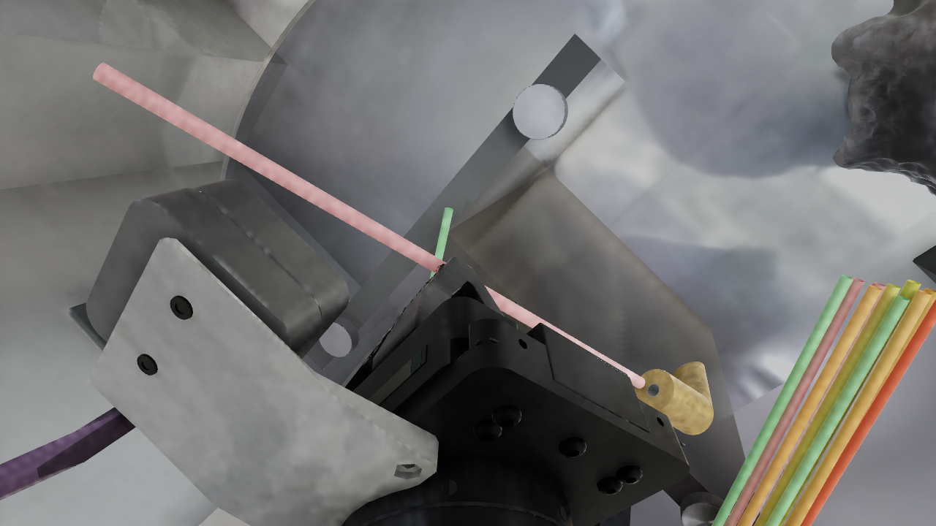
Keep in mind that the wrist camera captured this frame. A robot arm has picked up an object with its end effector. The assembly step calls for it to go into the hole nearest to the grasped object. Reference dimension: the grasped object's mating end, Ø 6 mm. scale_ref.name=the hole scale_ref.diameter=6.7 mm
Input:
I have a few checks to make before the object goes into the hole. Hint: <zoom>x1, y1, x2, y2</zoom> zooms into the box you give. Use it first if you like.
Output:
<zoom>600, 350, 700, 450</zoom>
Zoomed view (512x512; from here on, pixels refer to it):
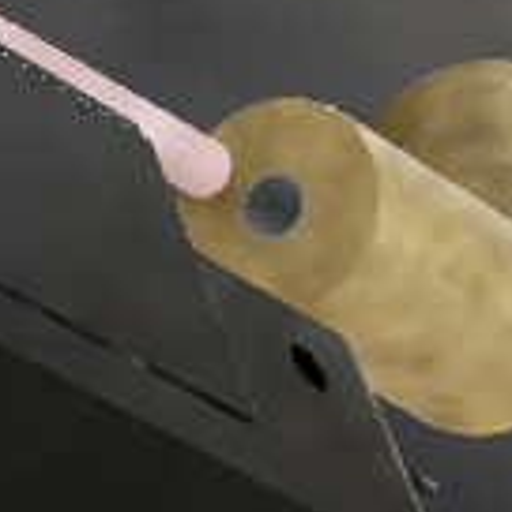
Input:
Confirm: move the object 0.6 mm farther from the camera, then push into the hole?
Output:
No. Tilt the object's back end 3 degrees closer to the camera, pivoting on its leading end. Then make that move, and push it straight in.
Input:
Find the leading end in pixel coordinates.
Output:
(206, 169)
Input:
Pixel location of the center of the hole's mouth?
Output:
(273, 205)
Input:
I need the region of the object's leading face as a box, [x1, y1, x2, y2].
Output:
[182, 142, 230, 197]
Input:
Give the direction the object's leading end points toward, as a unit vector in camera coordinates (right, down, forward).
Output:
[0.78, 0.47, 0.41]
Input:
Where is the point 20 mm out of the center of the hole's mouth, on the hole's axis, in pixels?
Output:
(159, 137)
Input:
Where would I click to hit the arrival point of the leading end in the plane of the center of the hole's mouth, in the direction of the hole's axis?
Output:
(276, 211)
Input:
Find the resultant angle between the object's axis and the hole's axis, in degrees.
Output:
3 degrees
